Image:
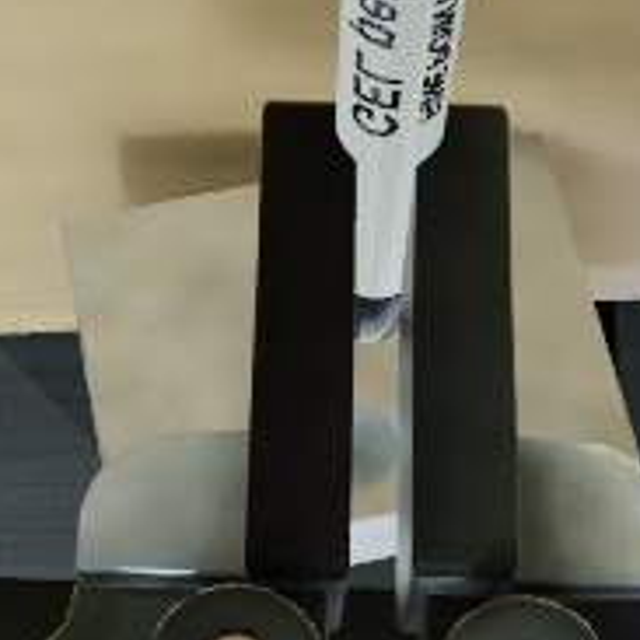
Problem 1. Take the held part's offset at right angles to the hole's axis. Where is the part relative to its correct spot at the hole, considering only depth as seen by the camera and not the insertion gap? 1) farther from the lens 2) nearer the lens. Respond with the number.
2
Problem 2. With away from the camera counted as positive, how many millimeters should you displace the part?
5 mm
